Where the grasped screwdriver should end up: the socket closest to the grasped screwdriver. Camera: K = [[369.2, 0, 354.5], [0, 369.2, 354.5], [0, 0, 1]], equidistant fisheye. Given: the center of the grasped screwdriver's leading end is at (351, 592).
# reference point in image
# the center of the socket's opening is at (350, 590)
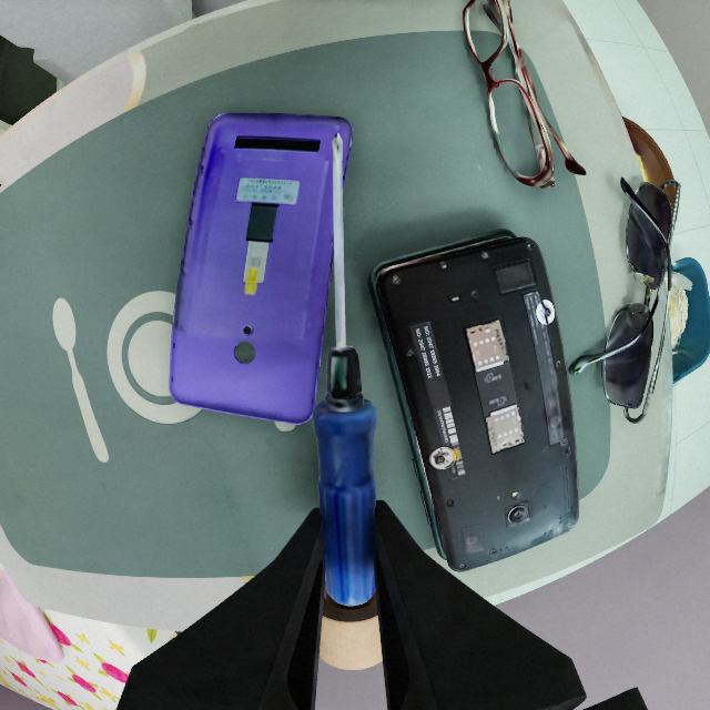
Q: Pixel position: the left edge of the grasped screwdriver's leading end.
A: (329, 593)
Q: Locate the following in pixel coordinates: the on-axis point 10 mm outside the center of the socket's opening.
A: (349, 572)
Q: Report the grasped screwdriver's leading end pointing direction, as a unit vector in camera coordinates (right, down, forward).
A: [0.02, 0.97, 0.23]
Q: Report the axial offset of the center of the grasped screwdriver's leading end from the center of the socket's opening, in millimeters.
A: 11.5
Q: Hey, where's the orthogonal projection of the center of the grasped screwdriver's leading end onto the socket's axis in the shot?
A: (349, 569)
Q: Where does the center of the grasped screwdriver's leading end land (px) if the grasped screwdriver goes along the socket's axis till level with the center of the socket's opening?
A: (352, 613)
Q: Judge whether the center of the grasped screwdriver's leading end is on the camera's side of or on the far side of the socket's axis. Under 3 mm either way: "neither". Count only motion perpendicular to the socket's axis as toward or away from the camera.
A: camera's side
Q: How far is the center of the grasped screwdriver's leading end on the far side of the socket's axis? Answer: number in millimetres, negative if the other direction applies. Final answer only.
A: -12.4
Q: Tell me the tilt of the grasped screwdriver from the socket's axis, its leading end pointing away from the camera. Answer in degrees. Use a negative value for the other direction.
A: 4.5
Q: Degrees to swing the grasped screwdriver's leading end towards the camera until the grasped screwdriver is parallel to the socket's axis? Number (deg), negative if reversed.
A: 4.5
